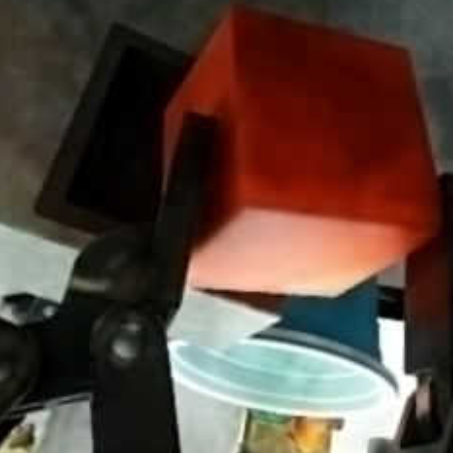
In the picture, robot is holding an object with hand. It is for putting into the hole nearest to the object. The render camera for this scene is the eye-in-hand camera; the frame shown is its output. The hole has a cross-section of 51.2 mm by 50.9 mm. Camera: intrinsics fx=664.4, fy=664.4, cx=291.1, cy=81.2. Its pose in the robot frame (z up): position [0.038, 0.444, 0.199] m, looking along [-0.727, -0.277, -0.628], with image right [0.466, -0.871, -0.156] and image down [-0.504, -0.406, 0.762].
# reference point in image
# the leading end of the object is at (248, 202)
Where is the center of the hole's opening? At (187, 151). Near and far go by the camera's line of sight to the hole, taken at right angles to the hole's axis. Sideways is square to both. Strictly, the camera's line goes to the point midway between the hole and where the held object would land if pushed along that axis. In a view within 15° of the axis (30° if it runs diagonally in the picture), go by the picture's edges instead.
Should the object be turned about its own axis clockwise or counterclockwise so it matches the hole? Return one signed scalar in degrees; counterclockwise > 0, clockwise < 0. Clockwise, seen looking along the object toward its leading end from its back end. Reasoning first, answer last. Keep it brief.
Across its leading end, its midline runs from (161, 192) to (325, 212)
Matched to the hole, that would run from (164, 170) to (325, 232)
So it's rolled about 14° counterclockwise
Answer: -14

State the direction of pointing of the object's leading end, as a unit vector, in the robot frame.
[-1.00, -0.01, 0.02]

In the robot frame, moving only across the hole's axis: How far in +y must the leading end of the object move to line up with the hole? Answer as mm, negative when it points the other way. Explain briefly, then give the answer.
Move right ≈ -21.2 mm, along [0.00, -0.90, 0.43]
Move away from the camera ≈ 2.9 mm, along [0.00, -0.43, -0.90]
y: -21.2 × -0.9 + 2.9 × -0.43 = 17.8 mm
Answer: 17.8

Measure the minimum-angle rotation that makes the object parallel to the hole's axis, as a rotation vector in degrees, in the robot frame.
[0, -1, -1]

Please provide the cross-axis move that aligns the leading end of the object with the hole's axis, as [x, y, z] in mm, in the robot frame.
[0.0, 17.9, -11.7]

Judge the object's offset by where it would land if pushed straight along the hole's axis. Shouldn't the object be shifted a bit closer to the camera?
No

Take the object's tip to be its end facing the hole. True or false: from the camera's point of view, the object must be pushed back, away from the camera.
True

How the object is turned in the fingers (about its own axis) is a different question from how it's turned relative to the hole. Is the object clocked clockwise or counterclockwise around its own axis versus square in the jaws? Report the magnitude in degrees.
Counterclockwise, 11 degrees

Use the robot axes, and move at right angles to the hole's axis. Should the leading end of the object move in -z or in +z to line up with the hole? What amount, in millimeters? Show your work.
Move right ≈ -21.2 mm, along [0.00, -0.90, 0.43]
Move away from the camera ≈ 2.9 mm, along [0.00, -0.43, -0.90]
z: -21.2 × 0.43 + 2.9 × -0.9 = -11.7 mm
Answer: -z, 11.7 mm
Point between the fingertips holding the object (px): (322, 151)

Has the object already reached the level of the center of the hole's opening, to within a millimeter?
No
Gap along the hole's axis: 6.9 mm
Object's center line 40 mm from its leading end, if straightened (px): (325, 134)
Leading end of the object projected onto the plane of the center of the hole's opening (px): (237, 212)
